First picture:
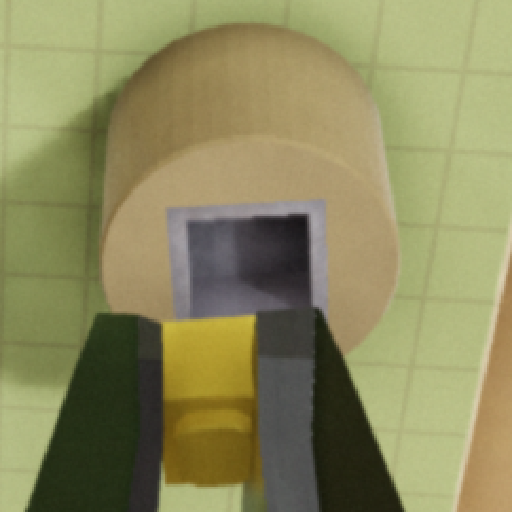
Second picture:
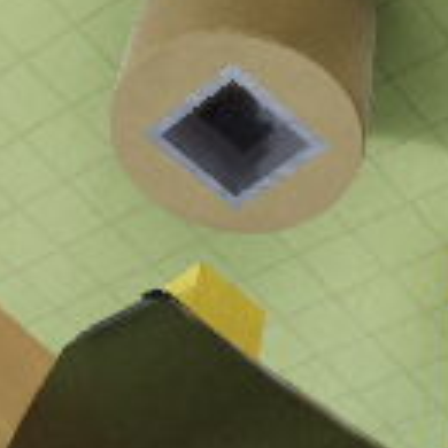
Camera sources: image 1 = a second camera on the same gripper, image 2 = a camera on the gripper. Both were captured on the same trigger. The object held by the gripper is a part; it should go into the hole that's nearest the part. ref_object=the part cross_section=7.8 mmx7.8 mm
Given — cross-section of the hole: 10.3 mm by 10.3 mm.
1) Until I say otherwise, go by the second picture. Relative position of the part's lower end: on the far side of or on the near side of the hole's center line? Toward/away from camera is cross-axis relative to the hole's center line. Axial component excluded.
Far side

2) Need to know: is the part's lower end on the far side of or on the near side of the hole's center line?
Far side
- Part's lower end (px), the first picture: [213, 361]
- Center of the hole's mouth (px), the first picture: [249, 269]
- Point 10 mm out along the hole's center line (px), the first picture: [252, 340]
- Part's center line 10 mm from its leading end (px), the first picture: [215, 445]
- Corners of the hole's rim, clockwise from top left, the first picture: [182, 220], [310, 213], [313, 316], [190, 323]
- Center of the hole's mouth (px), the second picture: [234, 140]
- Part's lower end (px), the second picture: [203, 306]
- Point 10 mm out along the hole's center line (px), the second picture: [220, 210]
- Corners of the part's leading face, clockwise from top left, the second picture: [142, 301], [200, 261], [265, 310], [206, 347]
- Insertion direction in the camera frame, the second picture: [0.15, -0.65, 0.75]
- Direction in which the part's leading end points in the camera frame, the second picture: [0.16, -0.65, 0.74]
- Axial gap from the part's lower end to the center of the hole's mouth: 18 mm
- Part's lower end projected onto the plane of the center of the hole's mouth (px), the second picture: [228, 177]
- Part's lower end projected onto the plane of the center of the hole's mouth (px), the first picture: [211, 233]

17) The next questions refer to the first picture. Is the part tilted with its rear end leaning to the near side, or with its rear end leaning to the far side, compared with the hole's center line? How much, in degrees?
1 deg to the near side
